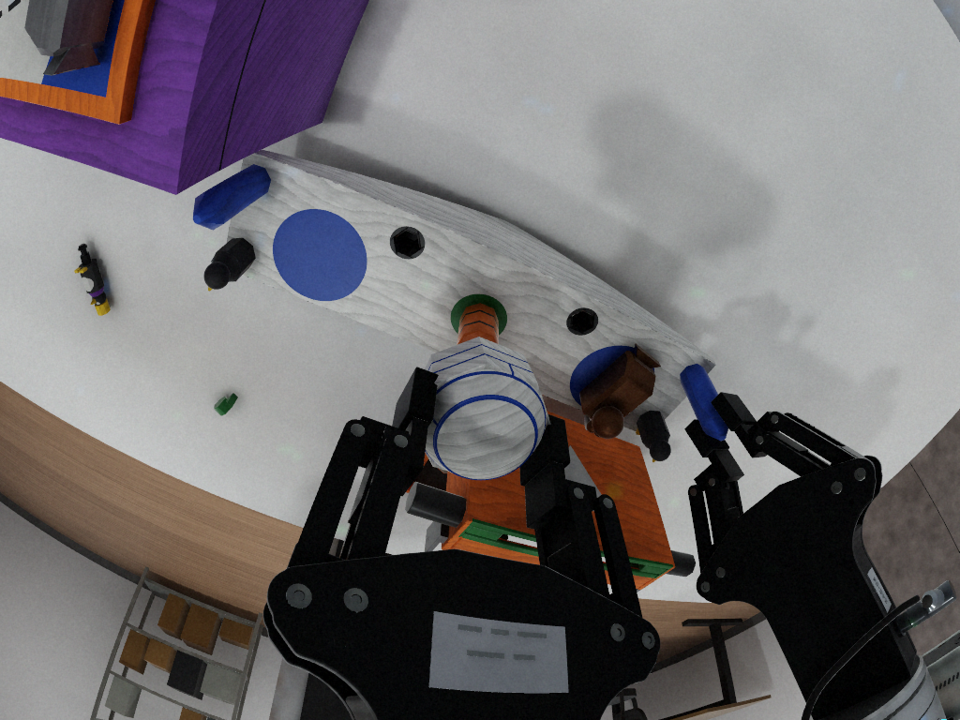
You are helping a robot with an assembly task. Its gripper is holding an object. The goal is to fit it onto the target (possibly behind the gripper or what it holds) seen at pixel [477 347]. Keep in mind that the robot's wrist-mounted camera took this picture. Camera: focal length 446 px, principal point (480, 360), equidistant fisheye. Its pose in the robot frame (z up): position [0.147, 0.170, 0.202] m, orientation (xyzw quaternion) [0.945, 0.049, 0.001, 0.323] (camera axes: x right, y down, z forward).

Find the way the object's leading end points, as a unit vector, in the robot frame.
[-0.13, -0.21, -0.97]

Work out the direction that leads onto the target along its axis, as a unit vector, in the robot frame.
[0.00, 0.00, -1.00]

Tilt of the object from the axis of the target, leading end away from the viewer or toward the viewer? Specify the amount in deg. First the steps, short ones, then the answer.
If it were straight, the object would be seen about 42° from end-on
It's seen about 31° from end-on
Its tail end leans 42 - 31 = 11° toward the viewer, so its leading end points away from the viewer
So: Away, 11°

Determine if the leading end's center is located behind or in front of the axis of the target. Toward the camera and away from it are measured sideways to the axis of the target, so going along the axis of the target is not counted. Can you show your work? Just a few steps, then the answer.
Leading end at (475, 394), target at (477, 347)
Gap along the axis ≈ 29.9 mm
Pushed straight on, it lands at (478, 341)
Its miss has a component of 6.5 px toward the viewer
Scale that way ≈ 2.13 px/mm
Offset = 6.5 / 2.13 = 3.1 mm
So: In front

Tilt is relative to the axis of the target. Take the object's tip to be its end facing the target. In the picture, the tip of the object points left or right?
left

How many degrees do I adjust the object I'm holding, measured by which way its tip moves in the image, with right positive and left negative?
8°
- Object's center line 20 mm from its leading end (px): (483, 429)
